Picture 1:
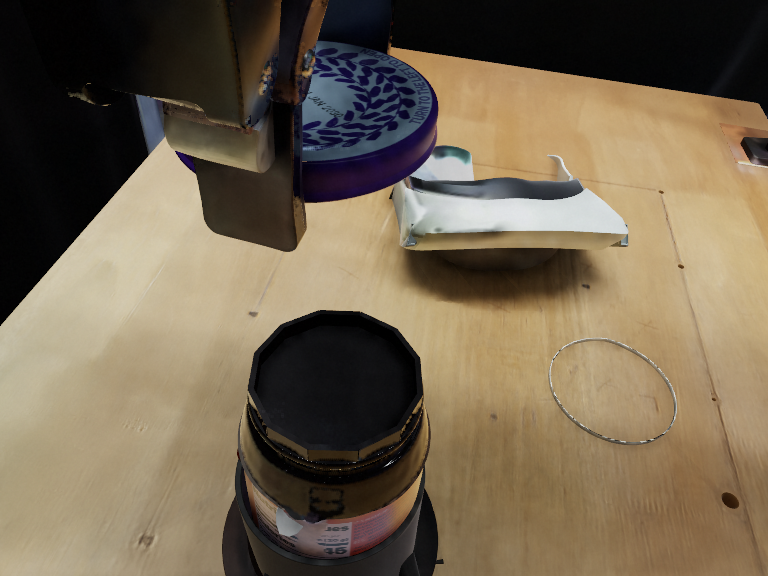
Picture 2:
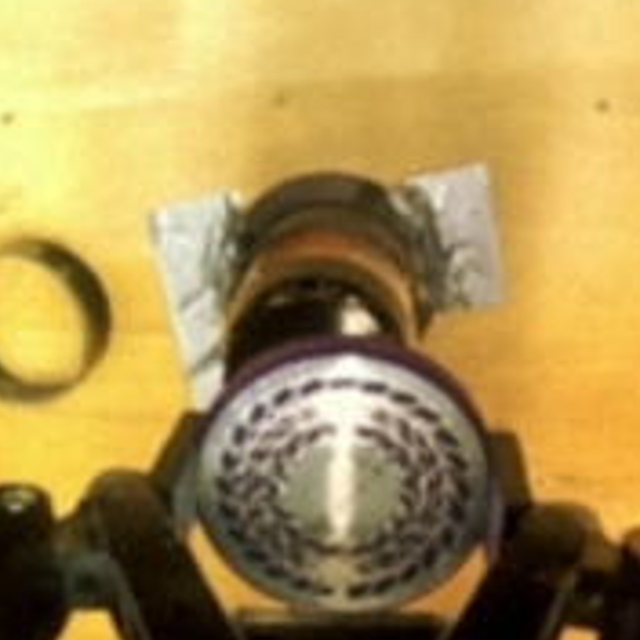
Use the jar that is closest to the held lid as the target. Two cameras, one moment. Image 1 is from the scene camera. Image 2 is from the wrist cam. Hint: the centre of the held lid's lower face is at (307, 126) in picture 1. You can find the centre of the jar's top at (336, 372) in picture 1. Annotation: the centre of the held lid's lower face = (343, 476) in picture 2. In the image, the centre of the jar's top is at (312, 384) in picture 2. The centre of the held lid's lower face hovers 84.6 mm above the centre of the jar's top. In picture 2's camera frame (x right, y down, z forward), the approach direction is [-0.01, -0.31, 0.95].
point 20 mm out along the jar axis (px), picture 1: (338, 334)
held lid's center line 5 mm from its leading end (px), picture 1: (306, 108)
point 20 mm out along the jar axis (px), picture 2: (308, 409)
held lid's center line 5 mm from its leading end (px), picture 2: (343, 486)
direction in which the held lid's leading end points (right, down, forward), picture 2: [-0.01, -0.28, 0.96]
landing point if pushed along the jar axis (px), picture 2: (349, 348)
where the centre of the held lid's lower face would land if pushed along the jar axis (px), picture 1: (311, 339)
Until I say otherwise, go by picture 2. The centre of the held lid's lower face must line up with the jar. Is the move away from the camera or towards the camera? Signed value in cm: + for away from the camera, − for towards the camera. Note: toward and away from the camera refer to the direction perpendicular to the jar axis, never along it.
+1.36
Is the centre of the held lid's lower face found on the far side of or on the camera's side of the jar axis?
camera's side
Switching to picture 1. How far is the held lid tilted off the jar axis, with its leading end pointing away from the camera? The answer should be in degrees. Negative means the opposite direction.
-1
